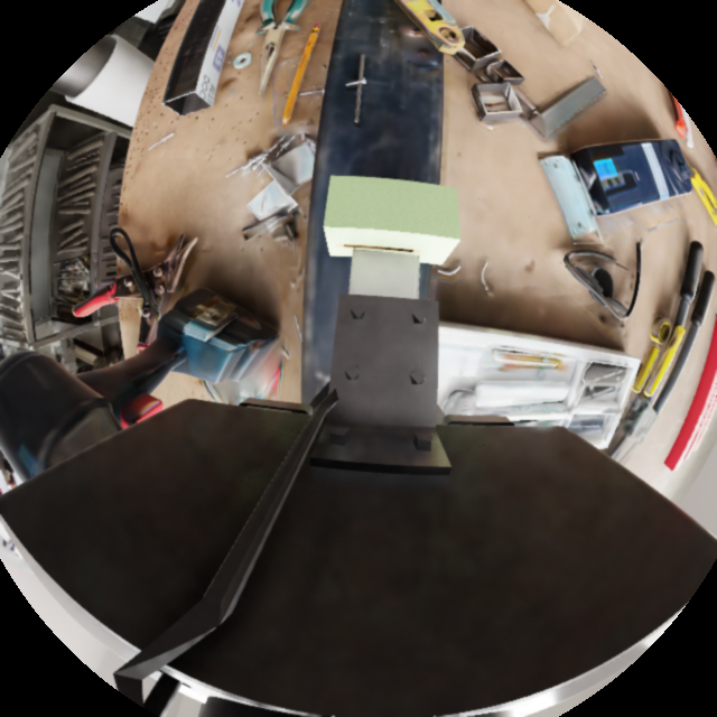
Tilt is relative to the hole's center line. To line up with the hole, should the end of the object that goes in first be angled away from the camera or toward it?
away
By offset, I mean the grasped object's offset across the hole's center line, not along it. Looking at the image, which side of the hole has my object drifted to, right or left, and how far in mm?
Right, 5 mm
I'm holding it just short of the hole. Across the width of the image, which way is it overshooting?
To the right.
